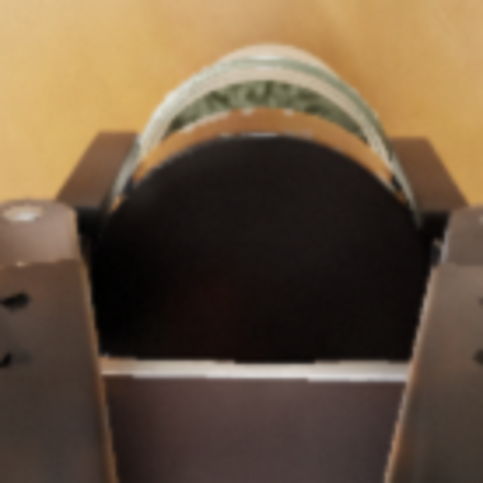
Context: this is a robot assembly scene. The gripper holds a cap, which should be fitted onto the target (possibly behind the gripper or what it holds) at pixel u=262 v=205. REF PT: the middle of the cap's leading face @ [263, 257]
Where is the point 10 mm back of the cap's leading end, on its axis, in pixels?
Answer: [261, 290]

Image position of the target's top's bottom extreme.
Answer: [263, 337]

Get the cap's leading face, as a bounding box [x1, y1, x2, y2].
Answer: [107, 107, 418, 395]

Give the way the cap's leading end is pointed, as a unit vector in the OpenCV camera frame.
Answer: [0.00, -0.23, 0.97]

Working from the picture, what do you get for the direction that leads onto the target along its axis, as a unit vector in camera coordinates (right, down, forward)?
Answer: [-0.02, -0.07, 1.00]

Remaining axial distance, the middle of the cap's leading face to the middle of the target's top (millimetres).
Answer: Hard to tell from nearly end-on: about 2 to 16 mm. A look from the side would help.

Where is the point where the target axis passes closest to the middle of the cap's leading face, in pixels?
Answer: [262, 213]

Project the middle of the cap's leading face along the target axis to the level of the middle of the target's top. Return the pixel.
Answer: [263, 247]

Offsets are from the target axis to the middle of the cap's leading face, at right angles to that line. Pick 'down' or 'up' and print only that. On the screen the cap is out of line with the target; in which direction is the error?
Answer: down

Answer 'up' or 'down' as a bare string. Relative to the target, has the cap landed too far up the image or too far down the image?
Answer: down

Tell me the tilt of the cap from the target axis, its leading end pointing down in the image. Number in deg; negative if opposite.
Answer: -9
